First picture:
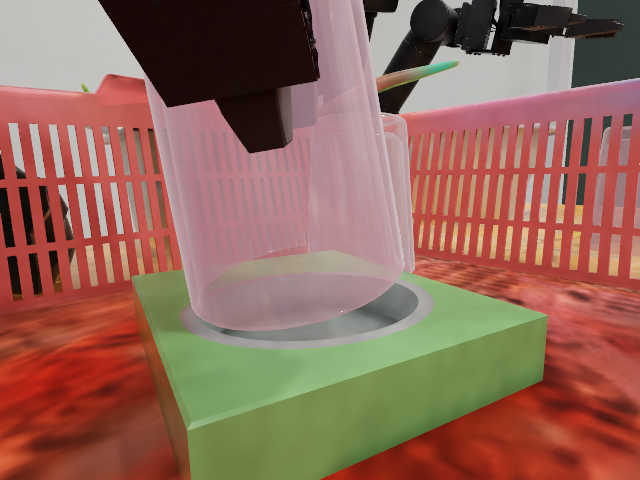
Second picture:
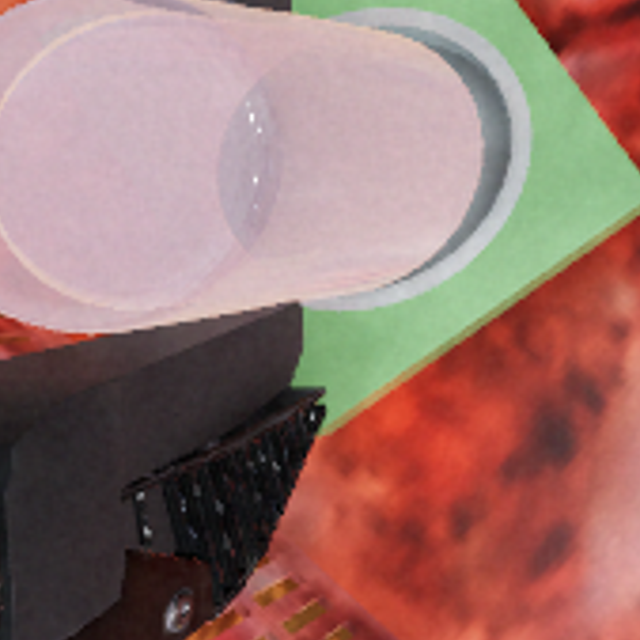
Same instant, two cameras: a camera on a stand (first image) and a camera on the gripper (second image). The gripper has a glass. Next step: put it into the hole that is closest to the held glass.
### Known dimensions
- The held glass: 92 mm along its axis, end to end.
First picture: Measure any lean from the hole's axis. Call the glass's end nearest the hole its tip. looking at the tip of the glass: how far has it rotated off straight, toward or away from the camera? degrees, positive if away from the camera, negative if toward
+9°
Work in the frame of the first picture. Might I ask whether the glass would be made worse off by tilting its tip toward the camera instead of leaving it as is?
No
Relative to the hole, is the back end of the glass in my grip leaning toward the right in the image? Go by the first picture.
No
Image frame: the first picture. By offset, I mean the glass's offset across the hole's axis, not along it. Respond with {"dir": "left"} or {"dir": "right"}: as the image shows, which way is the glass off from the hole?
{"dir": "left"}
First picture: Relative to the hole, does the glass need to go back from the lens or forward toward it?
Back from the lens, 3 mm.
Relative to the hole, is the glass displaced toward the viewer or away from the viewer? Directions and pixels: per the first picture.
Toward the viewer
